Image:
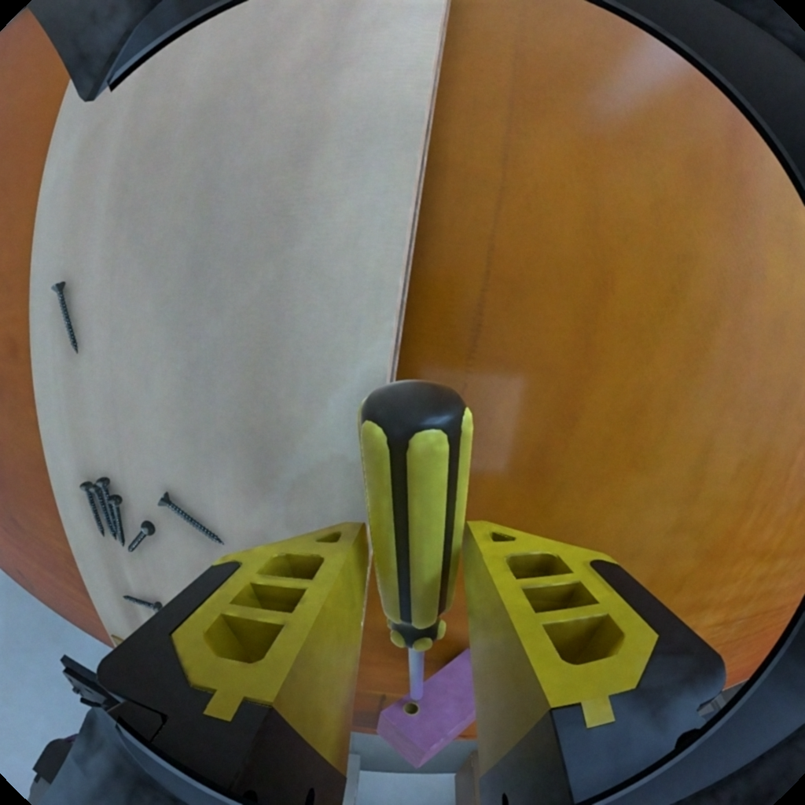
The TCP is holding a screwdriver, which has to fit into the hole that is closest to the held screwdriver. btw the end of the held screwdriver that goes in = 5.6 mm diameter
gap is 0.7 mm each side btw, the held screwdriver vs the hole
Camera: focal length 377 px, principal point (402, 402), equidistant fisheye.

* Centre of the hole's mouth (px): (411, 708)
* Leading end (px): (416, 702)
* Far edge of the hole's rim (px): (413, 703)
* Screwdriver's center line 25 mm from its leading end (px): (416, 686)
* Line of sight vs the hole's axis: 29°
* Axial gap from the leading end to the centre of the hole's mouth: 3.6 mm
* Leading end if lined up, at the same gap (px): (412, 705)
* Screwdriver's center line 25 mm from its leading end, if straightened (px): (424, 678)
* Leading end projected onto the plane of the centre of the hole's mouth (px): (415, 705)
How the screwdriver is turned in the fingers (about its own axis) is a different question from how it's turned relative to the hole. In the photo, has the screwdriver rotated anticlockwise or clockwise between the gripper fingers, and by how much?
It has rotated 31° clockwise between the fingers.
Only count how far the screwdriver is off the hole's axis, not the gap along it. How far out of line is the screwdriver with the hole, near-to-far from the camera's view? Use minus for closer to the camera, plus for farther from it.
+2.4 mm
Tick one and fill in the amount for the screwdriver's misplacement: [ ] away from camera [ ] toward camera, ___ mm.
Away from camera, 2.4 mm
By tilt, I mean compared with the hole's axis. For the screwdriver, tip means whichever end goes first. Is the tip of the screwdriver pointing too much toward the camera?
No
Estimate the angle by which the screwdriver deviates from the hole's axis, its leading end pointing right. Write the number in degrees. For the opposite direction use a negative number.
5
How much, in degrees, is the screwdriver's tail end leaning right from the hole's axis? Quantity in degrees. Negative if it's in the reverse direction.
-5
